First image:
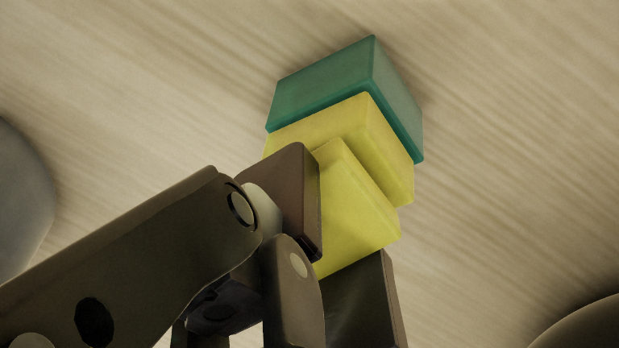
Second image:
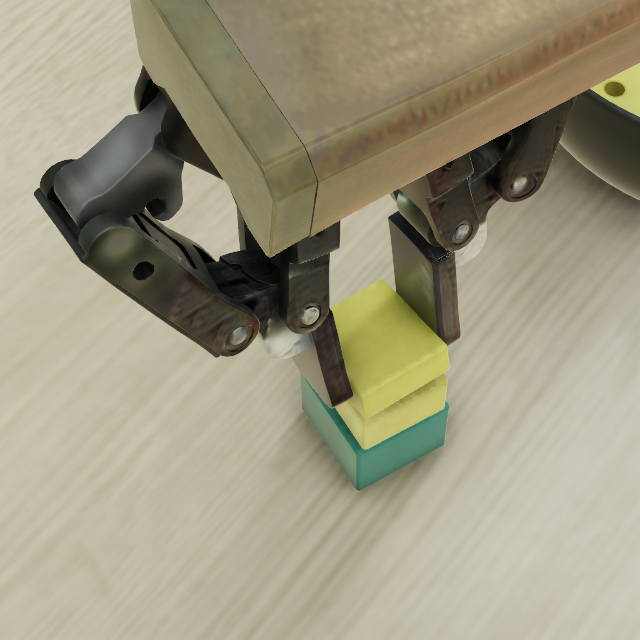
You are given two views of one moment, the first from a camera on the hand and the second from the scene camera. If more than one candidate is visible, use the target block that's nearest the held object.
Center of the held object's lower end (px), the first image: (315, 204)
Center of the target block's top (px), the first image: (335, 188)
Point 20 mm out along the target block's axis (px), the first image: (328, 244)
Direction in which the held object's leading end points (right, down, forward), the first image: [-0.01, -0.55, 0.83]
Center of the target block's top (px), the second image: (377, 358)
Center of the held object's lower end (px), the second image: (376, 359)
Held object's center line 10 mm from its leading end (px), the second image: (372, 336)
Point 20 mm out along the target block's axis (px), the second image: (378, 319)
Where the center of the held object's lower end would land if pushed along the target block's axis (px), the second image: (376, 372)
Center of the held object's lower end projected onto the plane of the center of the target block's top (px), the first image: (318, 186)

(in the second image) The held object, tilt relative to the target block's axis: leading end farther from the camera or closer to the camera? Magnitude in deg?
7 deg closer

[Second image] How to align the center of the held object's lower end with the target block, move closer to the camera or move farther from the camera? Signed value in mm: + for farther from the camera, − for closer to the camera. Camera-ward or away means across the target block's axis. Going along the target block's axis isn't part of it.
5

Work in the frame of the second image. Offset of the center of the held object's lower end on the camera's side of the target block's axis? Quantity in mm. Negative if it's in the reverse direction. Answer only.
5

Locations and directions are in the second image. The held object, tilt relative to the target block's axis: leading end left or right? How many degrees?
8 deg right

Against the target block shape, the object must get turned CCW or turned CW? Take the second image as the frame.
CW

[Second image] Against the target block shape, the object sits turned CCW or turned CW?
CCW

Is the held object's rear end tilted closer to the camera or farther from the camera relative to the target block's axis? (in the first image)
Closer

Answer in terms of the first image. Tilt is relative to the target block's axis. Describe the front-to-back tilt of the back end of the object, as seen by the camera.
Leaning toward the camera
